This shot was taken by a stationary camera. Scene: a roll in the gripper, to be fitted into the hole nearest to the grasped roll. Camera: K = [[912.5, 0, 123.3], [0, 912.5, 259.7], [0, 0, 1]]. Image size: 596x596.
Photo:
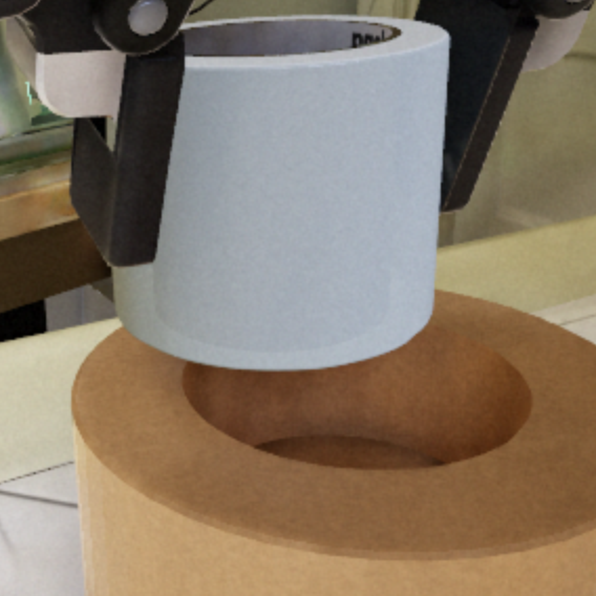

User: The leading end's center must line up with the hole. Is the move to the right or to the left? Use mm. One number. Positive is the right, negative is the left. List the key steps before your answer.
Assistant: Leading end at [269, 299], hole at [349, 377]
Gap along the axis ≈ 9.9 mm
Pushed straight in, it lands at [269, 348]
Its miss has a component of 80.9 px to the left
Scale that way ≈ 5.65 px/mm
Offset = 80.9 / 5.65 = 14.3 mm
=> 14.3
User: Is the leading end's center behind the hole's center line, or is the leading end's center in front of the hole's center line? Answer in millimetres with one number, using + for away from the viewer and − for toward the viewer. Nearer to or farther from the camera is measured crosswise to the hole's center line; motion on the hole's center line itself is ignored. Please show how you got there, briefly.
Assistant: Leading end at [269, 299], hole at [349, 377]
Gap along the axis ≈ 9.9 mm
Pushed straight in, it lands at [269, 348]
Its miss has a component of 25.4 px away from the viewer
Scale that way ≈ 2.44 px/mm
Offset = 25.4 / 2.44 = 10.4 mm
=> 10.4
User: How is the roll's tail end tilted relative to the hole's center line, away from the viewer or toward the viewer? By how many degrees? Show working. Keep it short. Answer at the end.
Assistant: If it were straight, the roll would be seen about 68° from end-on
It's seen about 66° from end-on
Its tail end leans 68 - 66 = 2° toward the viewer, so its leading end points away from the viewer
=> toward, 2°
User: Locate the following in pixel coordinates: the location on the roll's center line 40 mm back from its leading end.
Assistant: [268, 82]
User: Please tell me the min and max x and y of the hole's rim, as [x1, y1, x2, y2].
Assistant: [181, 312, 531, 469]
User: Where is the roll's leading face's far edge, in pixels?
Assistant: [276, 245]
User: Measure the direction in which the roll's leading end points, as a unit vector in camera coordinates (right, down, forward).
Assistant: [0.06, 0.93, 0.36]
